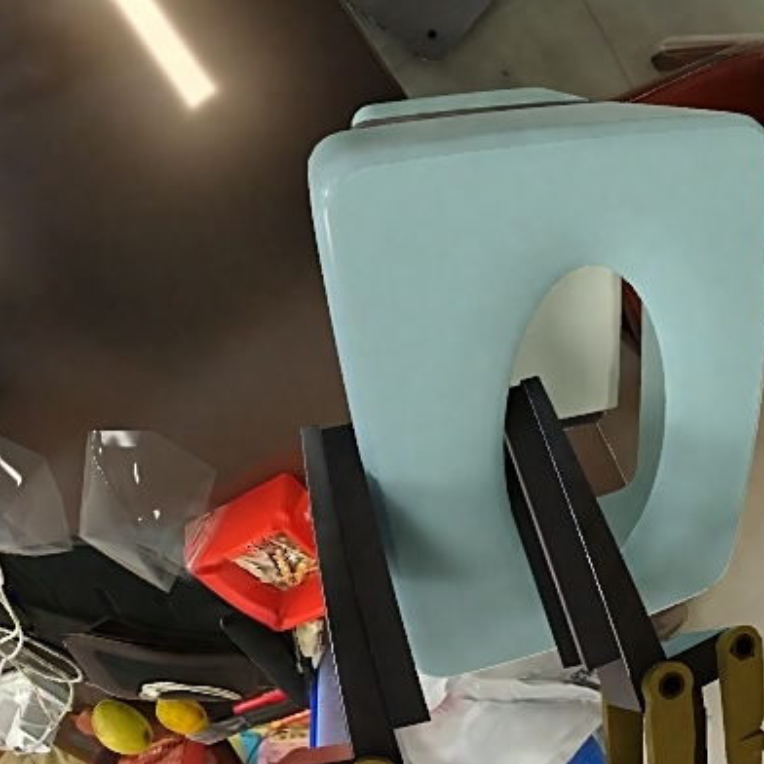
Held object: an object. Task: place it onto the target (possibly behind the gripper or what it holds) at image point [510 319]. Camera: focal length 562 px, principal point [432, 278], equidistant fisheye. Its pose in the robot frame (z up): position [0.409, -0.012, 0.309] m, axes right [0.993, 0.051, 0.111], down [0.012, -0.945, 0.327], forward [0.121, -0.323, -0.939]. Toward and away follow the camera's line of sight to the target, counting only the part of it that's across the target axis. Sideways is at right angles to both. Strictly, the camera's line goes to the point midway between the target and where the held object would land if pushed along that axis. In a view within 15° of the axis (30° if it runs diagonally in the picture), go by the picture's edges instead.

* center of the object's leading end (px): [507, 349]
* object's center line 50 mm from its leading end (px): [565, 417]
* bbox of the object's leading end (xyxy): [302, 100, 639, 555]
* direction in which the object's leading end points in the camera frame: [-0.19, -0.25, 0.95]
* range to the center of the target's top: 21.3 cm
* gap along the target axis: 19.4 mm
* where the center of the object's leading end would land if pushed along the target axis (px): [495, 327]

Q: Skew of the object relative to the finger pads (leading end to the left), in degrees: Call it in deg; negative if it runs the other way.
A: -2

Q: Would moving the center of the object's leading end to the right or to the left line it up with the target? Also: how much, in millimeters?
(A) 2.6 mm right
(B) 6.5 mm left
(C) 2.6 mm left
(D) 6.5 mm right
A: D

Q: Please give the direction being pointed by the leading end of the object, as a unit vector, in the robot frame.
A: [-0.08, -0.08, -0.99]

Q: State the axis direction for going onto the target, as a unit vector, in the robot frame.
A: [0.00, 0.00, -1.00]

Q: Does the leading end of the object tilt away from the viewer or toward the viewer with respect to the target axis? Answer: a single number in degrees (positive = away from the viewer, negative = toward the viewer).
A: 1

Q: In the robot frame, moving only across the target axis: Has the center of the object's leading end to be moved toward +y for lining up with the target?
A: yes

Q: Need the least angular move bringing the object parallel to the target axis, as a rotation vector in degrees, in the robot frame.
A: [4, -5, 0]

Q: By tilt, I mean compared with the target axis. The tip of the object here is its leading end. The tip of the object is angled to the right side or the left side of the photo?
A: It is angled to the left side.
